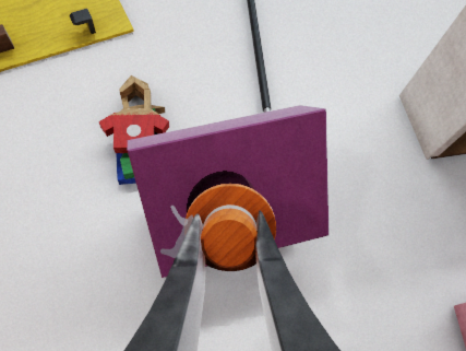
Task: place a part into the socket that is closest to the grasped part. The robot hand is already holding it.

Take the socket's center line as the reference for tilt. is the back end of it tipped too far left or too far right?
left

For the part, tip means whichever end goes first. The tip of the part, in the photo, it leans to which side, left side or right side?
right

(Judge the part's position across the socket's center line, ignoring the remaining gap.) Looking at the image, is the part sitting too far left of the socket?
Yes

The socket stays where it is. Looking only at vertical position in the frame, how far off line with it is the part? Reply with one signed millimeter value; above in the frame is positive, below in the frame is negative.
+4.6 mm

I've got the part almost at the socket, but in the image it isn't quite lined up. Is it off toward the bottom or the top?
top
